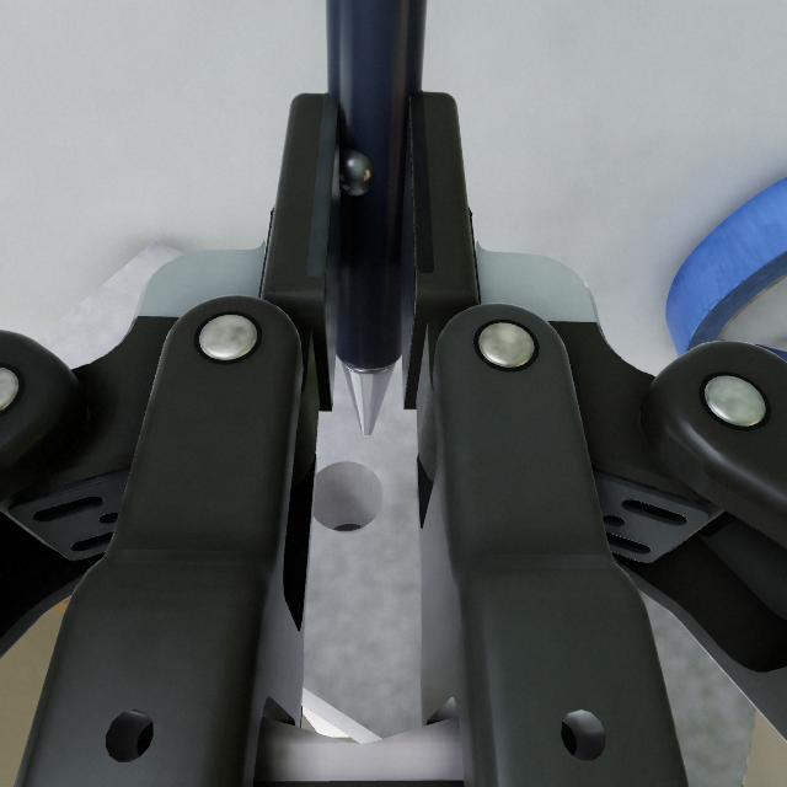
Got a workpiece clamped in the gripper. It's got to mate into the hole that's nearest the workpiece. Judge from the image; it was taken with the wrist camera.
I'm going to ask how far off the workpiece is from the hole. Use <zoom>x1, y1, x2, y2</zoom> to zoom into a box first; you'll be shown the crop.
<zoom>140, 200, 560, 620</zoom>
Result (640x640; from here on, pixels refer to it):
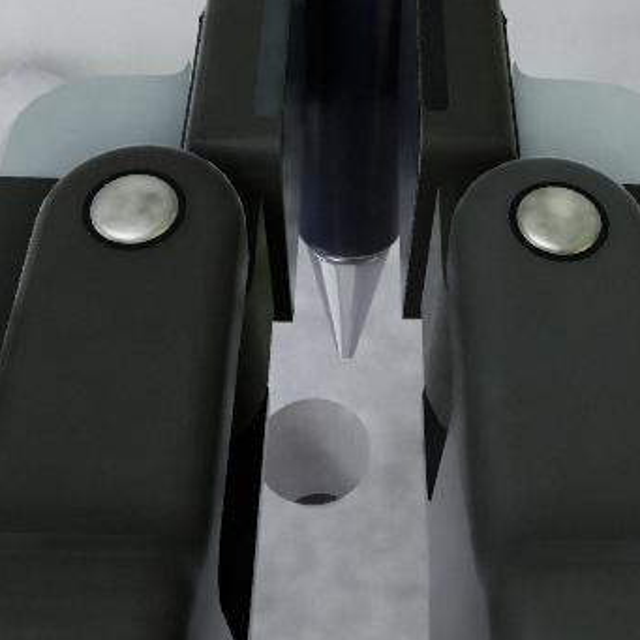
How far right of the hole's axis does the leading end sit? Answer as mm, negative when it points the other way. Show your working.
Leading end at (345, 355), hole at (313, 449)
Gap along the axis ≈ 29.9 mm
Pushed straight in, it lands at (346, 453)
Its miss has a component of 32.8 px right
Scale that way ≈ 6.4 px/mm
Offset = 32.8 / 6.4 = 5.1 mm
=> 5.1
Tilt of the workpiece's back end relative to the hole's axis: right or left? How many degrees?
right, 2°
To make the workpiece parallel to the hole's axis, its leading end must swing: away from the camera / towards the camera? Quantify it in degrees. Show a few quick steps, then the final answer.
Leading end at (345, 355)
30 mm back along its center line: (350, 154)
If it were straight, that would be at (345, 206)
The difference has a component of 58.9 px away from the camera
At about 7.11 px/mm, that's 58.9 / 7.11 = 8.3 mm
Its back end leans asin(8.3 / 30) = 16° that way, so its leading end points towards the camera
=> away, 16°
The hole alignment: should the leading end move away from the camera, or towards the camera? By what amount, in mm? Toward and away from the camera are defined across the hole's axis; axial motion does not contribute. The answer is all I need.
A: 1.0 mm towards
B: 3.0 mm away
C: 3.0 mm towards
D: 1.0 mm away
D
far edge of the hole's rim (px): (311, 398)
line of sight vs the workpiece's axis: 47°
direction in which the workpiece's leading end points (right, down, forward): [-0.04, 0.77, 0.63]
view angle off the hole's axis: 25°
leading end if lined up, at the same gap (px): (306, 351)
